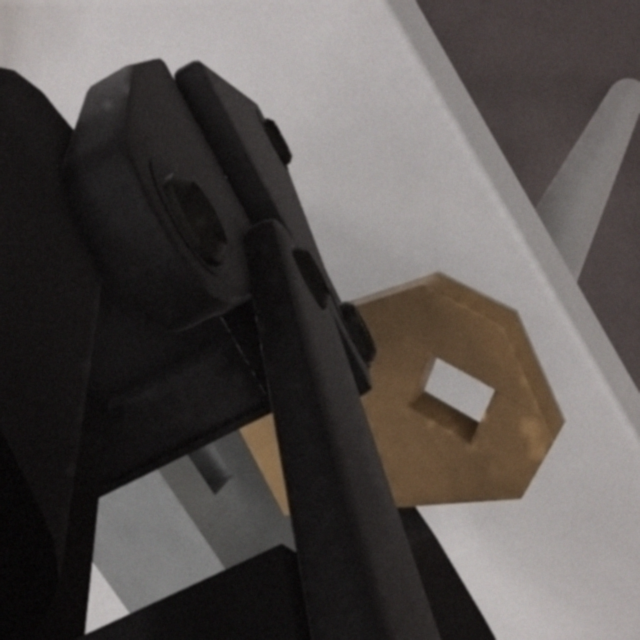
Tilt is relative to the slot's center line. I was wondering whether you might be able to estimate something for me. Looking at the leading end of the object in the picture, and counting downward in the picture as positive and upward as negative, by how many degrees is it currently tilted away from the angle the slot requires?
-6°
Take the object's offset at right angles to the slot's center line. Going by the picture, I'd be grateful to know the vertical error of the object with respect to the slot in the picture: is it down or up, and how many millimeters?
Down, 8.1 mm
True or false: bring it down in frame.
False
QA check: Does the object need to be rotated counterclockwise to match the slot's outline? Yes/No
Yes
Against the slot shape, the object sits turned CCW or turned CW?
CW
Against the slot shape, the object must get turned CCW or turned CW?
CCW
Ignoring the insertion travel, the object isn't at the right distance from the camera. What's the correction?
Move it farther from the camera.
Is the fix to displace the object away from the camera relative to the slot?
Yes
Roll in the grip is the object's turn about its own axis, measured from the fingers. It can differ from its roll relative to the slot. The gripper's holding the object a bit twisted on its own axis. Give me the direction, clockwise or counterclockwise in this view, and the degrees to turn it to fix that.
Counterclockwise, 2°
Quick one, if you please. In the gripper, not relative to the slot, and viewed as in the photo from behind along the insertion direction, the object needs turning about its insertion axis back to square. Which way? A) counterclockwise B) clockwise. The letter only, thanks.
A
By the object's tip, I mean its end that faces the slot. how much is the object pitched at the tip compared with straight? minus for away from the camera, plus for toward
-6°
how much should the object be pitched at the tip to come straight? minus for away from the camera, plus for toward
+6°
